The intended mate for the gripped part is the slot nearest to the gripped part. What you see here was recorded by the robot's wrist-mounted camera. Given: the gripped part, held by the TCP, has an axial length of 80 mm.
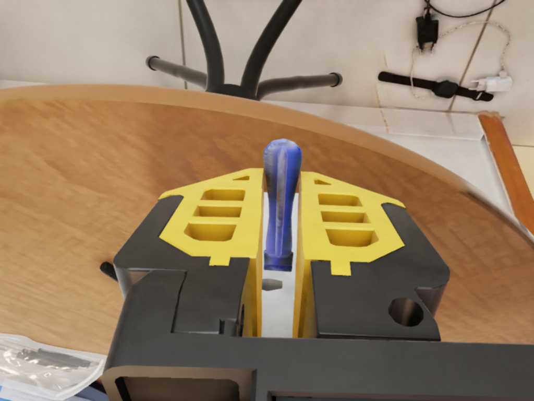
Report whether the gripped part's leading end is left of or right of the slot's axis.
right

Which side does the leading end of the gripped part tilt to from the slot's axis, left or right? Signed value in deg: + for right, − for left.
-1

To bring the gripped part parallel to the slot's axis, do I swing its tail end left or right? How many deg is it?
left, 1 degree

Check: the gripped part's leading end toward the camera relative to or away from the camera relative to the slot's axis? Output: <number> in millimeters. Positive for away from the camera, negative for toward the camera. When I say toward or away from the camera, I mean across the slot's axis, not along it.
-2.8

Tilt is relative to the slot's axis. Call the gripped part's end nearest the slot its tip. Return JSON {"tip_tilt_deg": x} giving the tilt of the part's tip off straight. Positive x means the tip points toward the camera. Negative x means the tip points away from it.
{"tip_tilt_deg": -9}
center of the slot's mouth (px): (267, 284)
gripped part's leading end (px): (277, 267)
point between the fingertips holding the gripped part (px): (281, 188)
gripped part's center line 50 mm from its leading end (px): (280, 203)
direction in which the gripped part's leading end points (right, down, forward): [0.00, 0.53, 0.85]
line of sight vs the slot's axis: 31 degrees
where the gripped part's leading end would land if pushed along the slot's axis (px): (277, 290)
